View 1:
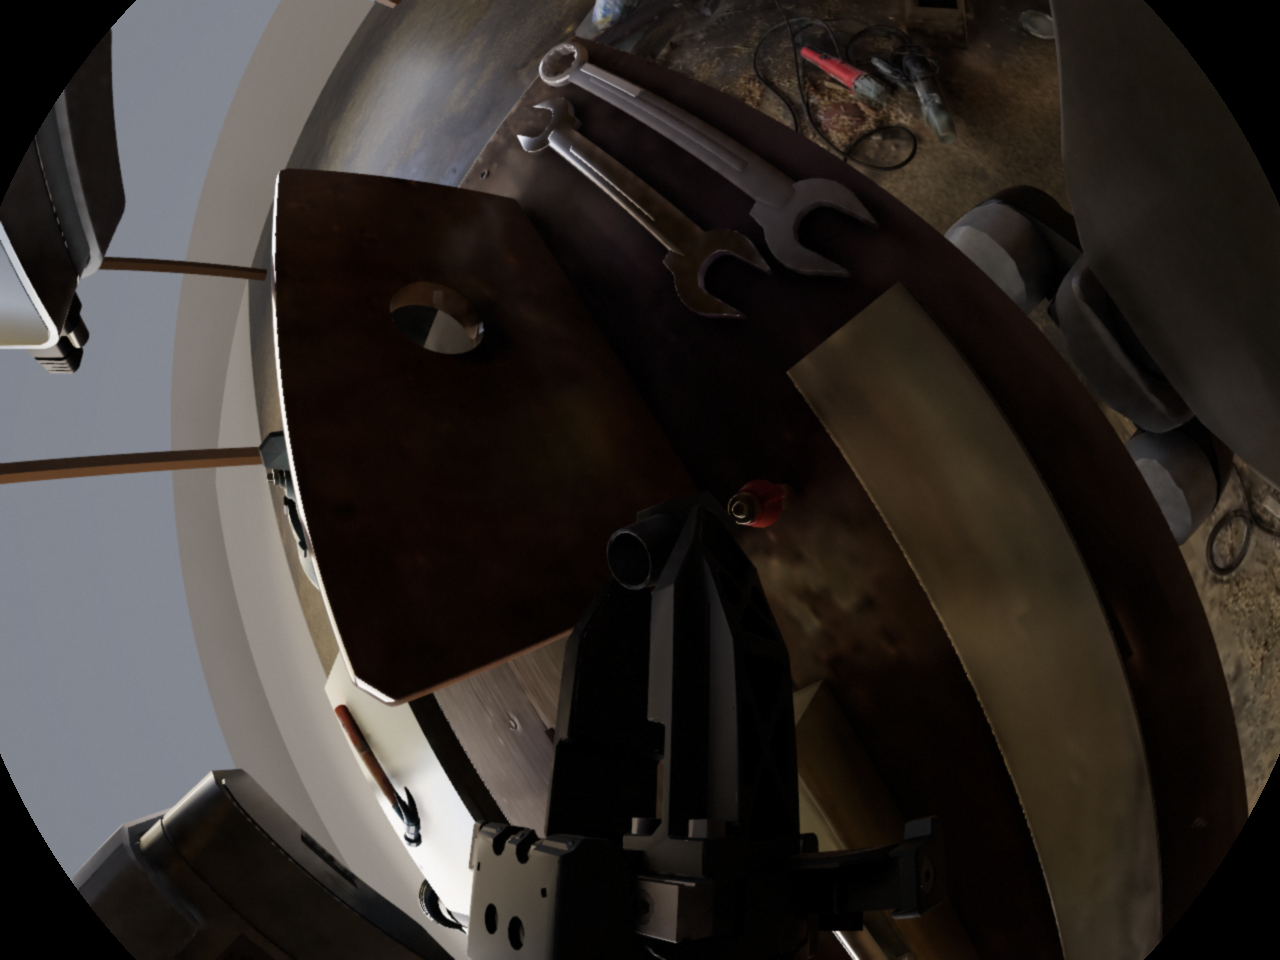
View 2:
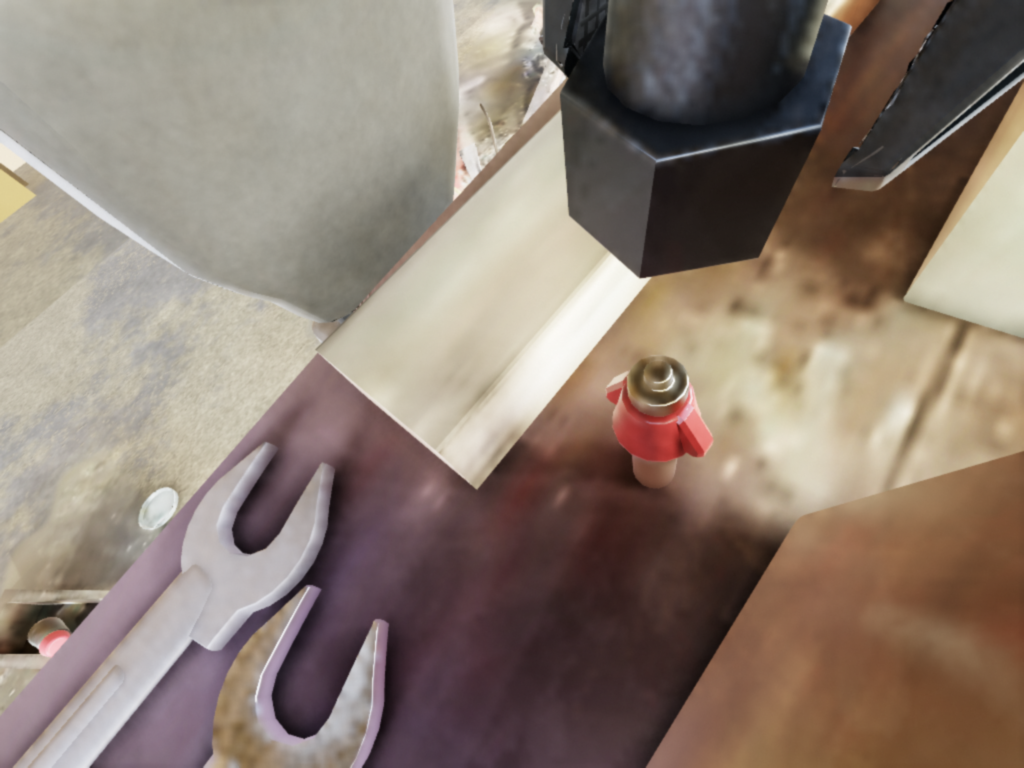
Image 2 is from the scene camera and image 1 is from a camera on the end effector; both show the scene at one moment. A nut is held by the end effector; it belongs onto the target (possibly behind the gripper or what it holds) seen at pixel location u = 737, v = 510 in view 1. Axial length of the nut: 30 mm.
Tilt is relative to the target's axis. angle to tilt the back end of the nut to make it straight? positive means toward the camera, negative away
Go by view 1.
+7°
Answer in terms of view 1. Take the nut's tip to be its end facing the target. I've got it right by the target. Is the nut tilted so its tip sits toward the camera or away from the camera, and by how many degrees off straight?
Tip toward the camera, 7°
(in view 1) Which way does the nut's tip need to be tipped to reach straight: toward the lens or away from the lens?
Away from the lens, by 7°.
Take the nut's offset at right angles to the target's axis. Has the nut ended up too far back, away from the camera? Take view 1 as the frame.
No
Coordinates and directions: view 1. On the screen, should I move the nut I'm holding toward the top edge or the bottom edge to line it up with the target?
top
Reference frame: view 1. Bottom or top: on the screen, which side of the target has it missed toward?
bottom
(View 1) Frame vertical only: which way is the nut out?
Toward the bottom
